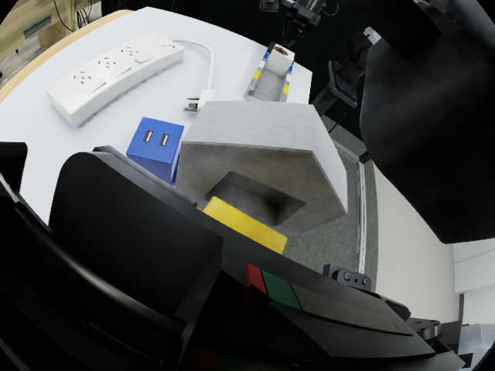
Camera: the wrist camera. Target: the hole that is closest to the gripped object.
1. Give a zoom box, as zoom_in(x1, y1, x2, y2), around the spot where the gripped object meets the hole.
zoom_in(140, 100, 340, 300)
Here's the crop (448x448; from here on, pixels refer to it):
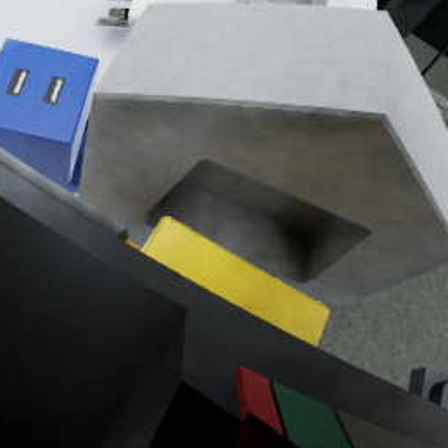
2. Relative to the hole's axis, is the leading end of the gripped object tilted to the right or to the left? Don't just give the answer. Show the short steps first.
Leading end at [223, 278]
10 mm back along its center line: [206, 312]
If it were straight, that would be at [213, 314]
The difference has a component of 7.4 px to the left
At about 3.93 px/mm, that's 7.4 / 3.93 = 1.9 mm
Its tail end leans asin(1.9 / 10) = 11° that way, so its leading end points to the right
Final answer: right
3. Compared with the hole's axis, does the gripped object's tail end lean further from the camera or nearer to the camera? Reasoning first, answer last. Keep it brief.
If it were straight, the gripped object would be seen about 70° from end-on
It's seen about 74° from end-on
Its tail end leans 74 - 70 = 4° further from the camera, so its leading end points nearer to the camera
Final answer: further
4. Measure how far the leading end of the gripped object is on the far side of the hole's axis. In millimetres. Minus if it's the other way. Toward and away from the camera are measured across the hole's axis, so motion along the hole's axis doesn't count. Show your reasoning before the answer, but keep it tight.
Leading end at [223, 278], hole at [254, 231]
Gap along the axis ≈ 13.8 mm
Pushed straight in, it lands at [235, 232]
Its miss has a component of 6.6 px further from the camera
Scale that way ≈ 1.62 px/mm
Offset = 6.6 / 1.62 = 4.1 mm
Final answer: 4.1
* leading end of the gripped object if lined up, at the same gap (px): [243, 278]
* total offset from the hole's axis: 6.4 mm
